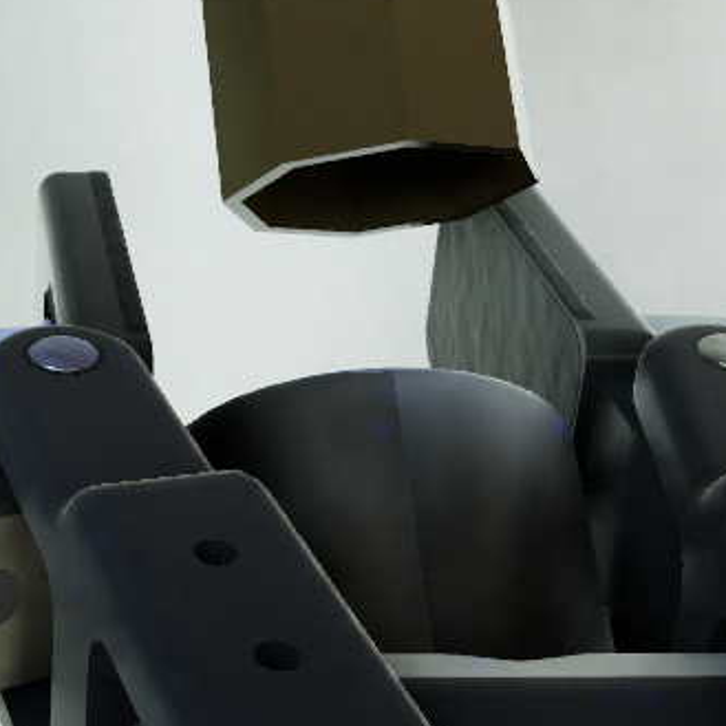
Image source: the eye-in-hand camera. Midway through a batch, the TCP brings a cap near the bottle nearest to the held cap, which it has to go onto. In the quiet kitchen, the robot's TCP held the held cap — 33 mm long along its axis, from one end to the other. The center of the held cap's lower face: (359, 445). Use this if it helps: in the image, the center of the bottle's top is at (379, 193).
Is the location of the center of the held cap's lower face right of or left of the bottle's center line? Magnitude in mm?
4.0 mm left
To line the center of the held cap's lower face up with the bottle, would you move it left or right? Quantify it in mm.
4.0 mm right
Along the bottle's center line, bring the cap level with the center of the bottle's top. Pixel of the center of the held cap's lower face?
(327, 185)
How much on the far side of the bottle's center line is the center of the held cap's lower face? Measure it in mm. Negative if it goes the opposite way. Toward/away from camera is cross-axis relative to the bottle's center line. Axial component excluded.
-3.9
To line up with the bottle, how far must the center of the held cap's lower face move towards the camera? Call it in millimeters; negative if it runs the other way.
-3.9
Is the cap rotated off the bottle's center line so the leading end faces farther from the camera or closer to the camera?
farther
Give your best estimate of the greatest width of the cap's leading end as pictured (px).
409
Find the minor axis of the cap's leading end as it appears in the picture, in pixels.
154
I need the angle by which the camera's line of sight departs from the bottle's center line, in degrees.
73
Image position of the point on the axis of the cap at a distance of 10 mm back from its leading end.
(375, 569)
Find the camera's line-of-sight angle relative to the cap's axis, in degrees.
67
